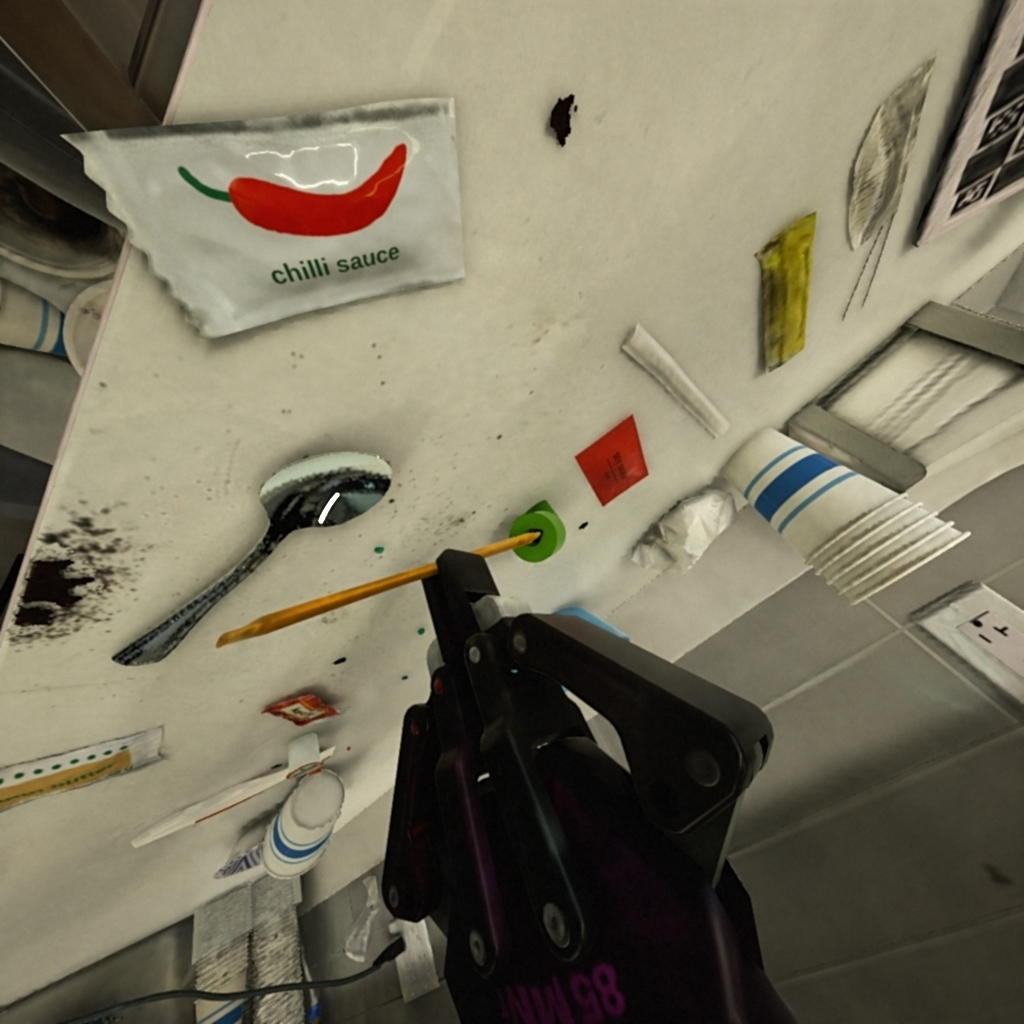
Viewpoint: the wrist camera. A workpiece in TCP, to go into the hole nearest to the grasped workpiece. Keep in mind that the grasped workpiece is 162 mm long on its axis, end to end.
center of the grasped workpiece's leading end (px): [534, 536]
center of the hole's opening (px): [532, 537]
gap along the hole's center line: 11 mm
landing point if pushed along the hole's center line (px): [539, 534]
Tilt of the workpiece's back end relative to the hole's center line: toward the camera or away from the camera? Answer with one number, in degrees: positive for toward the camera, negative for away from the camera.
-10
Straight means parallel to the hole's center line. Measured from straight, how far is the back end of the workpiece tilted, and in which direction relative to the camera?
10°, away from the camera
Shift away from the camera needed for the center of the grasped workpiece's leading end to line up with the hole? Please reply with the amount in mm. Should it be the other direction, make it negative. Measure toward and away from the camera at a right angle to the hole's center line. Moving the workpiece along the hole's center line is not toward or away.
5
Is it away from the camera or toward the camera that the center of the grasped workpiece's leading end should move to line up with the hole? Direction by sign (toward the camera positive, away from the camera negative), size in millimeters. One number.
-5
